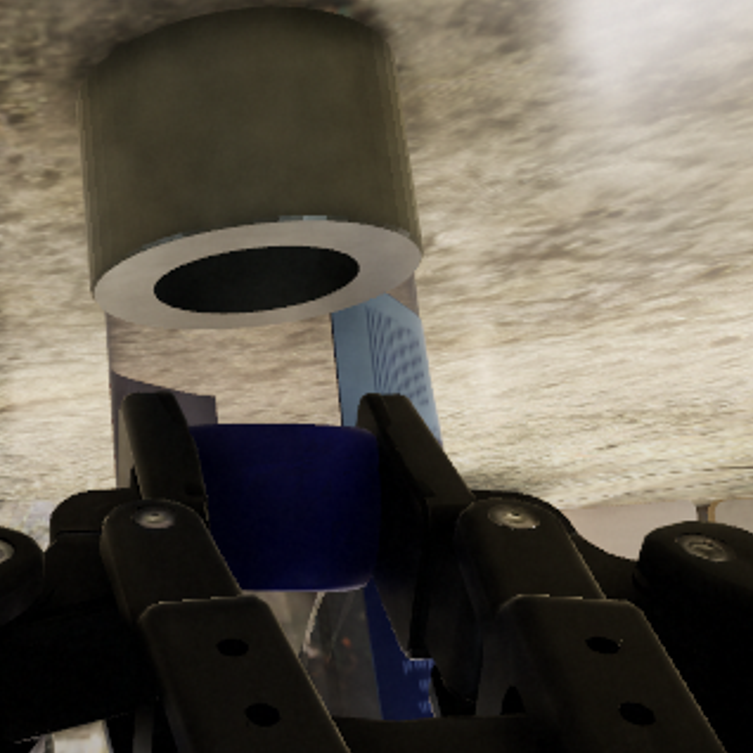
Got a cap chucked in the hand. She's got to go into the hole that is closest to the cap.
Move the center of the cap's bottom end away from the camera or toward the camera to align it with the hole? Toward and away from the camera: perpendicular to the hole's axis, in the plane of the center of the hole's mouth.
Away

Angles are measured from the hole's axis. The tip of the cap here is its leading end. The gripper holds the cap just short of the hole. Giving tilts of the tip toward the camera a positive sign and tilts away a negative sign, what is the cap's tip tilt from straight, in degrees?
+6°

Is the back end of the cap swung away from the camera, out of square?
Yes

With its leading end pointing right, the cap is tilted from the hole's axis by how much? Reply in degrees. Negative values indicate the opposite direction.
7

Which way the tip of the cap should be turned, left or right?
It should be turned to the left.
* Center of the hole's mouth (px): [254, 282]
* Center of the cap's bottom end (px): [271, 429]
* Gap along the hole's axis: 24.8 mm
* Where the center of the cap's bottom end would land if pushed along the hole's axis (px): [253, 268]
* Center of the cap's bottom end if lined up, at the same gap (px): [272, 437]
